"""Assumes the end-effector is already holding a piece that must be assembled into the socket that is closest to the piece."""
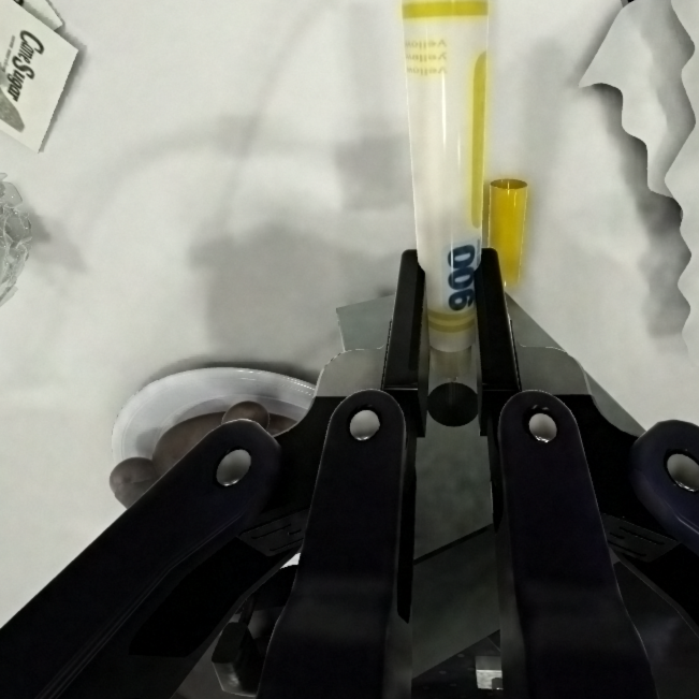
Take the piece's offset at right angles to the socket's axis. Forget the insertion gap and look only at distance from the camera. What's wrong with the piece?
Too far from the camera.
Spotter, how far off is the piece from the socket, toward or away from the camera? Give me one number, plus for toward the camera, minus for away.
-2.2 mm
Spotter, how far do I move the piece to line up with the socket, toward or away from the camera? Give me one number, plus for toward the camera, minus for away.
+2.2 mm
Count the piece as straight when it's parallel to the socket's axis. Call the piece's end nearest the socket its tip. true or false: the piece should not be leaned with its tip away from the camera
true
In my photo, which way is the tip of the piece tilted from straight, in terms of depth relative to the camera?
Away from the camera
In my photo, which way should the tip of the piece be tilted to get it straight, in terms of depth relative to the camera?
Toward the camera
